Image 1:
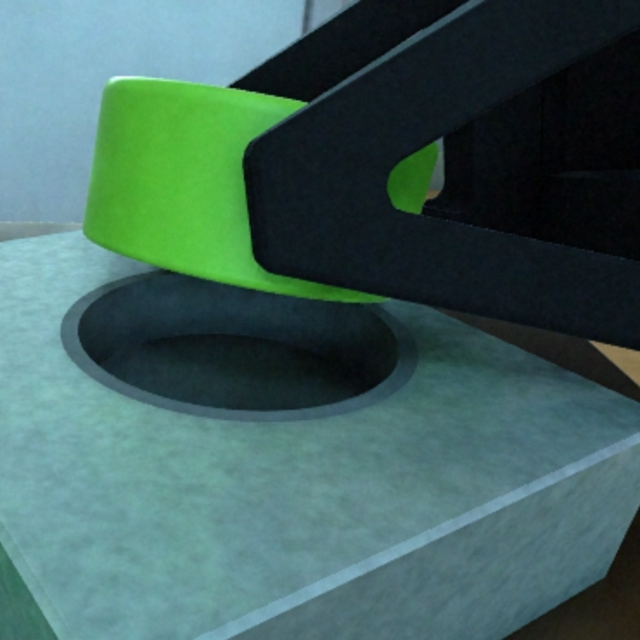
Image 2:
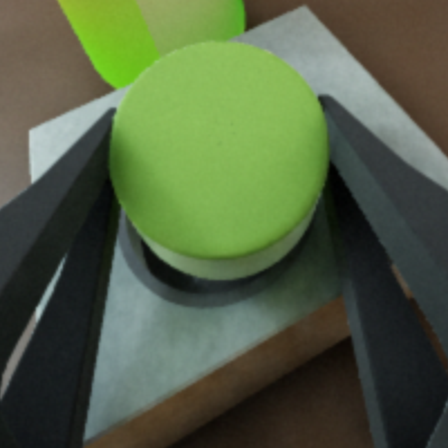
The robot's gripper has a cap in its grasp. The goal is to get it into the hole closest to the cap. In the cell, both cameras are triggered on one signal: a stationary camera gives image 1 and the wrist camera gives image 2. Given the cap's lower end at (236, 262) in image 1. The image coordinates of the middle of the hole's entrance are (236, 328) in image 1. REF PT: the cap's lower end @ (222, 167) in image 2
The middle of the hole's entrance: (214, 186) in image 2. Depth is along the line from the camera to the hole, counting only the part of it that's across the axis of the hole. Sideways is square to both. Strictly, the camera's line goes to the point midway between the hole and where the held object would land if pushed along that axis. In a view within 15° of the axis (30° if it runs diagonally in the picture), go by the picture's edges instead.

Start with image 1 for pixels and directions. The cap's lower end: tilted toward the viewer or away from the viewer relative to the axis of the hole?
toward
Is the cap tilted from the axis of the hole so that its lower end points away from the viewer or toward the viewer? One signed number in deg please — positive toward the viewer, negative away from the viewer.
13
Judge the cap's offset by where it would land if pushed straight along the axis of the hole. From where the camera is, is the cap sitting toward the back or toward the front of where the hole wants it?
back
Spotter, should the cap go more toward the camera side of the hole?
Yes
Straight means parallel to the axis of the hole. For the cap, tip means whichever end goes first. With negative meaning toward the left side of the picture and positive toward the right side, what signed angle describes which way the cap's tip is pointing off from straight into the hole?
-7°
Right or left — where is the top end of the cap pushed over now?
It is pushed over to the right.
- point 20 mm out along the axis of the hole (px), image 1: (248, 199)
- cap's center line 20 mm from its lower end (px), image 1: (267, 125)
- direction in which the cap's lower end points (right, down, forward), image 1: [-0.18, 0.92, 0.34]
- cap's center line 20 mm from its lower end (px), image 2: (218, 134)
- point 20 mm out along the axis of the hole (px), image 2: (195, 144)
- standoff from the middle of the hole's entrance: 9 mm
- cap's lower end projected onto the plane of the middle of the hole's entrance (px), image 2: (229, 186)
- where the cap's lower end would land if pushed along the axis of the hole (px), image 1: (231, 317)
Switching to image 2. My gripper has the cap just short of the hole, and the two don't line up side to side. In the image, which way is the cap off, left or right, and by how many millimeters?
Right, 4 mm
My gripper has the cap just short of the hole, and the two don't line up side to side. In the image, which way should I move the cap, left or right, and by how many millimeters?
Left, 4 mm
